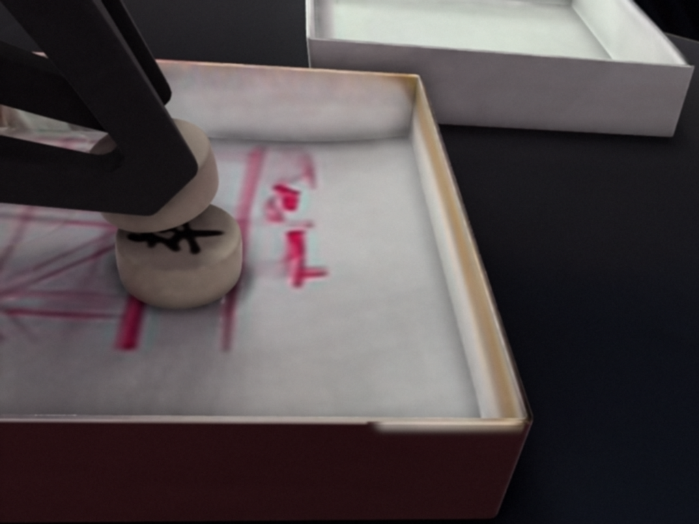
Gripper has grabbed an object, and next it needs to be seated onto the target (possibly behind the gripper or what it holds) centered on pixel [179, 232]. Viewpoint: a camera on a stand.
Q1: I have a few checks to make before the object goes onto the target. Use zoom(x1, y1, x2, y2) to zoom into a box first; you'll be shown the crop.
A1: zoom(0, 60, 280, 340)
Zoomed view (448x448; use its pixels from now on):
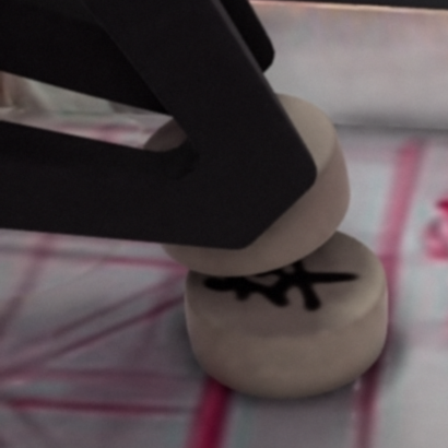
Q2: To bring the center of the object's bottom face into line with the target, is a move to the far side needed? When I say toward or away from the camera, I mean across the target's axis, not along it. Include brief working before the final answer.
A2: Lower end at [255, 211], target at [286, 275]
Gap along the axis ≈ 4.9 mm
Pushed straight on, it lands at [257, 241]
Its miss has a component of 36.4 px to the far side
Scale that way ≈ 4.34 px/mm
Offset = 36.4 / 4.34 = 8.4 mm
Final answer: no
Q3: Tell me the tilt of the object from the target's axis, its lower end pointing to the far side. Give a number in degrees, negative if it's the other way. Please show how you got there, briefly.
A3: Lower end at [255, 211]
10 mm back along its center line: [235, 152]
If it were straight, that would be at [250, 147]
The difference has a component of 3.7 px to the near side
At about 4.01 px/mm, that's 3.7 / 4.01 = 0.9 mm
Its back end leans asin(0.9 / 10) = 5° that way, so its lower end points to the far side
Final answer: 5
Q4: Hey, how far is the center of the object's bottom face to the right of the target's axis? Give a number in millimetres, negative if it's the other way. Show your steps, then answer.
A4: Lower end at [255, 211], target at [286, 275]
Gap along the axis ≈ 4.9 mm
Pushed straight on, it lands at [257, 241]
Its miss has a component of 26.7 px left
Scale that way ≈ 7.59 px/mm
Offset = 26.7 / 7.59 = 3.5 mm
Final answer: -3.5
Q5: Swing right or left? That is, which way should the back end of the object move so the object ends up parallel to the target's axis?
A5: right
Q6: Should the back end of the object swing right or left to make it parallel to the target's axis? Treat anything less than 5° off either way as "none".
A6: right
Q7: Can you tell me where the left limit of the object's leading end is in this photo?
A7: [156, 230]
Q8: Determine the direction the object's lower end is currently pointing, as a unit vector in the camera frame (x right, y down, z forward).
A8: [0.07, 0.69, 0.72]
